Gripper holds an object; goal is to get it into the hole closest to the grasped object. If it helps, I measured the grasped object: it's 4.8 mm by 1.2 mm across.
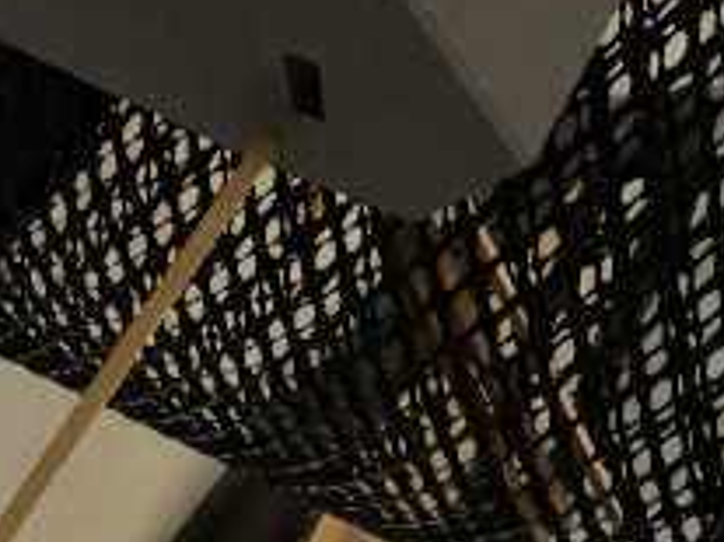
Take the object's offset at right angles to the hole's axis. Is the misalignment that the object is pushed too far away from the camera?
Yes
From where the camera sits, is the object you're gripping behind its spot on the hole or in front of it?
Behind
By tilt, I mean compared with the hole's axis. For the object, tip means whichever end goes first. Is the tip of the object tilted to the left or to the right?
The tip is tilted to the right.
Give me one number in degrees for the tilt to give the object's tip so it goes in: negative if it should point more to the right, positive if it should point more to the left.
+4.6°
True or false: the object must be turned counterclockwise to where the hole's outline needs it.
True
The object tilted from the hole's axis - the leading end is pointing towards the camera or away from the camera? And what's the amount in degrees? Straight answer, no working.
0.8° towards
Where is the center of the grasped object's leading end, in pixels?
[280, 125]
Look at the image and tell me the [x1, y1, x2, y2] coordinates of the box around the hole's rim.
[281, 50, 325, 122]
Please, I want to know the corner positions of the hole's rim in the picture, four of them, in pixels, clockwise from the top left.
[281, 50], [317, 63], [325, 122], [292, 109]
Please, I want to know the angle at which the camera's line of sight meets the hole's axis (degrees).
64.8
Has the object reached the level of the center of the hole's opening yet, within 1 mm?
Yes
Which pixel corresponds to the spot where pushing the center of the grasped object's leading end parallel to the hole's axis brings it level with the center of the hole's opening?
[281, 123]
